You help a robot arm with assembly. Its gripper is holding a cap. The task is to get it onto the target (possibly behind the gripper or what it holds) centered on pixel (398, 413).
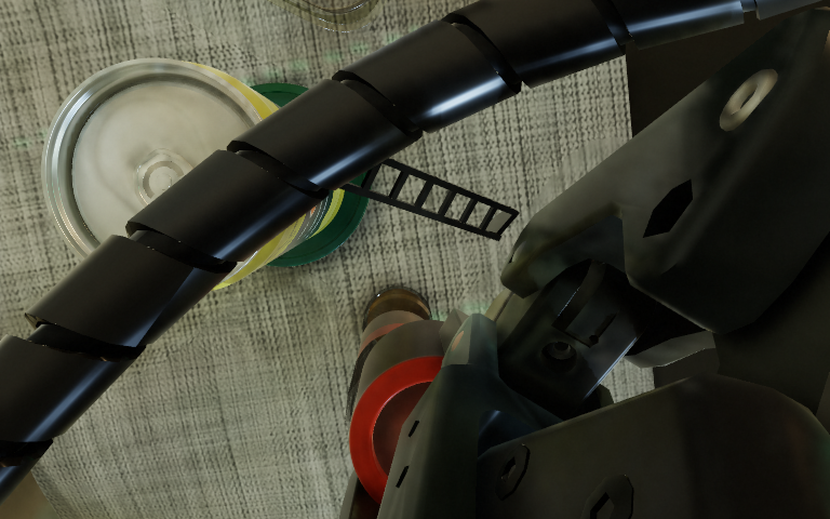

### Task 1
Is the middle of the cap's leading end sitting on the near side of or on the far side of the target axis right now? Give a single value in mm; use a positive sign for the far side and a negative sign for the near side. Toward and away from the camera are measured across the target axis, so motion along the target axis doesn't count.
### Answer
-12.3
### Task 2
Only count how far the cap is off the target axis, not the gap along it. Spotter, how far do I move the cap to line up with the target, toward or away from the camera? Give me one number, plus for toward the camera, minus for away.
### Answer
-12.3 mm
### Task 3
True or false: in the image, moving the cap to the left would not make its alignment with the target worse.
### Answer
True
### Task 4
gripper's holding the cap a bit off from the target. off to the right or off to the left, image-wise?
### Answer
to the right
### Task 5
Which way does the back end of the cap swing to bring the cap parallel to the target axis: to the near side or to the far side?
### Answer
Far side
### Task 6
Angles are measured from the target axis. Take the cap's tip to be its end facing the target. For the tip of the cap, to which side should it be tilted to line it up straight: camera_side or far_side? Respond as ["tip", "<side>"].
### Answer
["tip", "camera_side"]
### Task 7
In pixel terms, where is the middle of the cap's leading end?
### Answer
(429, 387)
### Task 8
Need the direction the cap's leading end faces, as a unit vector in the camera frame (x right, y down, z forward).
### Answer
[0.00, -0.07, 1.00]
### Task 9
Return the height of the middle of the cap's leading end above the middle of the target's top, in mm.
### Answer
12.6
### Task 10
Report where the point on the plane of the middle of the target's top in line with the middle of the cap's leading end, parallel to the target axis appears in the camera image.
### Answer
(427, 372)
